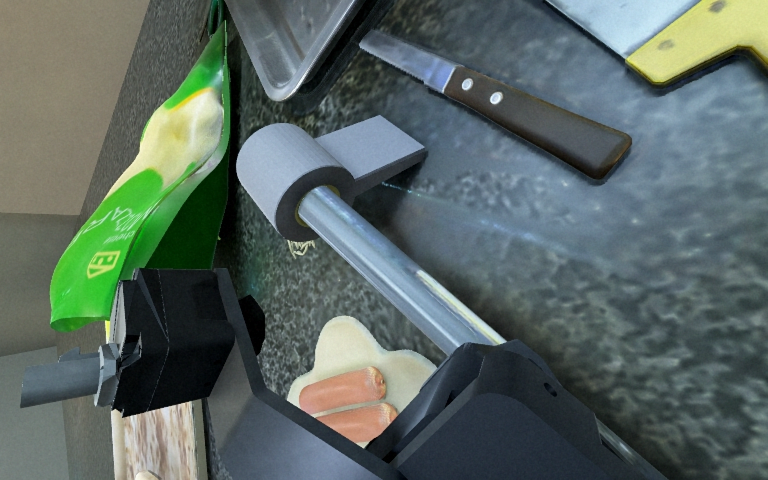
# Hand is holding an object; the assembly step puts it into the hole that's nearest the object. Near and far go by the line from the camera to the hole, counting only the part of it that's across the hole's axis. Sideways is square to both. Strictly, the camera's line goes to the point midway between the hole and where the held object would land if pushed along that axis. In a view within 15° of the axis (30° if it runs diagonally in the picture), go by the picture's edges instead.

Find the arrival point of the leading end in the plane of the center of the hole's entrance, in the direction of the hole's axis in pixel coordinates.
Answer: x=311, y=199
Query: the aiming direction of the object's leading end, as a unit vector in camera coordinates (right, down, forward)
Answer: [-0.72, -0.62, 0.30]
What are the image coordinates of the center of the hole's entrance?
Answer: x=318, y=206
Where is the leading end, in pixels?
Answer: x=314, y=202
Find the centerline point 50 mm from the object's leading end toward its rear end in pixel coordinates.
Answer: x=376, y=258
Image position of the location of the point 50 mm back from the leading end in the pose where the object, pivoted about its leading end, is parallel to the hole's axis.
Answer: x=366, y=259
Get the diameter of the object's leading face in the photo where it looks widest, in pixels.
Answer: 41 px
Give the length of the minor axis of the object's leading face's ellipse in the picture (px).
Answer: 22 px
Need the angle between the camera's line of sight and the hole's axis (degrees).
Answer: 50°
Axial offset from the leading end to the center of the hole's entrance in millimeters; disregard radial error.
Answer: 3.2 mm
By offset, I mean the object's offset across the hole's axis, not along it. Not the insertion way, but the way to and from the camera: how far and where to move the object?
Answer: 8.7 mm farther from the camera
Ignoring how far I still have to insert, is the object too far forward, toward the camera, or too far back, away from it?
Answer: It's too far forward.
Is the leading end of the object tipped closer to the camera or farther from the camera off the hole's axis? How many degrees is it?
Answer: closer, 10°
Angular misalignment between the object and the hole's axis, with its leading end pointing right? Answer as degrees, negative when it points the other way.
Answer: -5
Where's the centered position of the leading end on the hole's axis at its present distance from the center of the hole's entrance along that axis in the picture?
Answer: x=321, y=209
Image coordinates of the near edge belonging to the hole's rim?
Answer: x=307, y=194
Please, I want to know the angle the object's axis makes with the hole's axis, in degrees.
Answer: 11°
